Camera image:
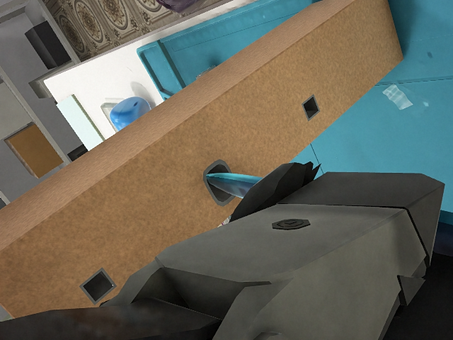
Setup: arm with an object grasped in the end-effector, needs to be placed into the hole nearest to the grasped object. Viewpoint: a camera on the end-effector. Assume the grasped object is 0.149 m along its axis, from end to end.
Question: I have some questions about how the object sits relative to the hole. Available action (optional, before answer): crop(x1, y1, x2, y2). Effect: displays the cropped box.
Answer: crop(130, 110, 250, 230)
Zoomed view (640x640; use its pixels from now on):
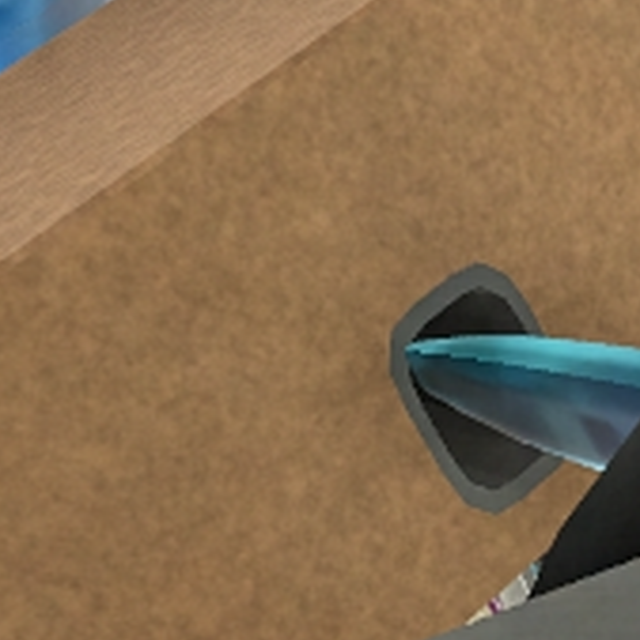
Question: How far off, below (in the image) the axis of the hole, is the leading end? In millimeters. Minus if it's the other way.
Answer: -0.5
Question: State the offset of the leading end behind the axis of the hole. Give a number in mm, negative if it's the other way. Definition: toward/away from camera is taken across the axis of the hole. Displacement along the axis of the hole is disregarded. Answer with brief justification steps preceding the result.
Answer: Leading end at (421,367), hole at (486,389)
Gap along the axis ≈ 3.8 mm
Pushed straight in, it lands at (388,360)
Its miss has a component of 102.4 px toward the viewer
Scale that way ≈ 13.23 px/mm
Offset = 102.4 / 13.23 = 7.7 mm
Answer: -7.7
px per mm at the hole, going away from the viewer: 12.8
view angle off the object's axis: 33 deg
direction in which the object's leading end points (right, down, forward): [-0.57, -0.10, 0.81]
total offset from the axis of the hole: 7.8 mm
